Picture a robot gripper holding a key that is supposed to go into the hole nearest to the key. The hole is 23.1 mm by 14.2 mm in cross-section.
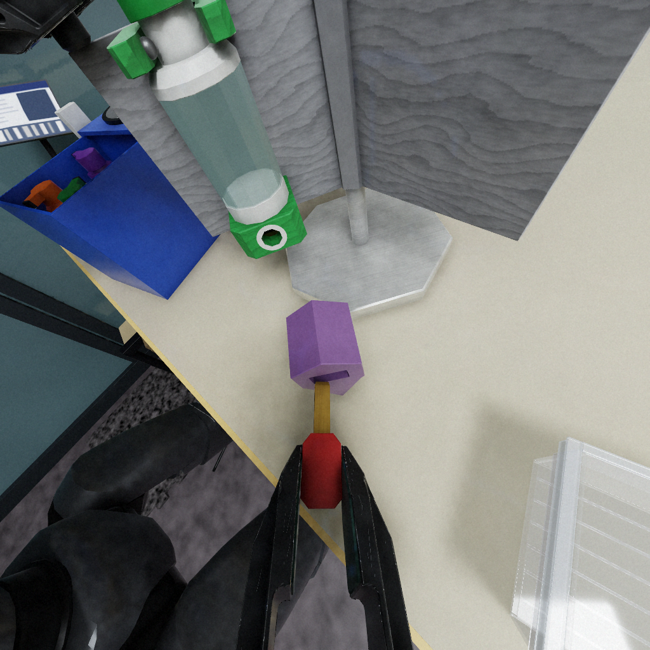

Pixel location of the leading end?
[322, 381]
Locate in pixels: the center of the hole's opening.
[329, 377]
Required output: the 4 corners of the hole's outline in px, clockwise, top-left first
[308, 378], [346, 369], [349, 376], [314, 384]
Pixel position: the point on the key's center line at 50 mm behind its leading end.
[321, 481]
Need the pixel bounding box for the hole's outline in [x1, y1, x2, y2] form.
[308, 369, 349, 384]
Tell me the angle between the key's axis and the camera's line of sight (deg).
73 degrees
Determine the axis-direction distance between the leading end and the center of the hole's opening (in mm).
2 mm
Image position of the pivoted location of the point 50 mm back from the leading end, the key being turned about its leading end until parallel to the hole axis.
[335, 479]
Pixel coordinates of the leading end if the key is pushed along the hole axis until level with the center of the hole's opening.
[321, 378]
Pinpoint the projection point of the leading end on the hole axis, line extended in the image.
[330, 380]
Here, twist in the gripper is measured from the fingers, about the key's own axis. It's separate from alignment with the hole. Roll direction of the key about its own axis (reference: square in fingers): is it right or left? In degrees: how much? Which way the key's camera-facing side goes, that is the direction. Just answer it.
Left, 1 degree
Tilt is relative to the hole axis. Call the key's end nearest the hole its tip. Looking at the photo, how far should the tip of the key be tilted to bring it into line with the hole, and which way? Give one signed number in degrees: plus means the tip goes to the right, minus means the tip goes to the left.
-8°
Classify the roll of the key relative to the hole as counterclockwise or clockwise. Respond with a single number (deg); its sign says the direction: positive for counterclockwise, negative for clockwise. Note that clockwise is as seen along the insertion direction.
-16
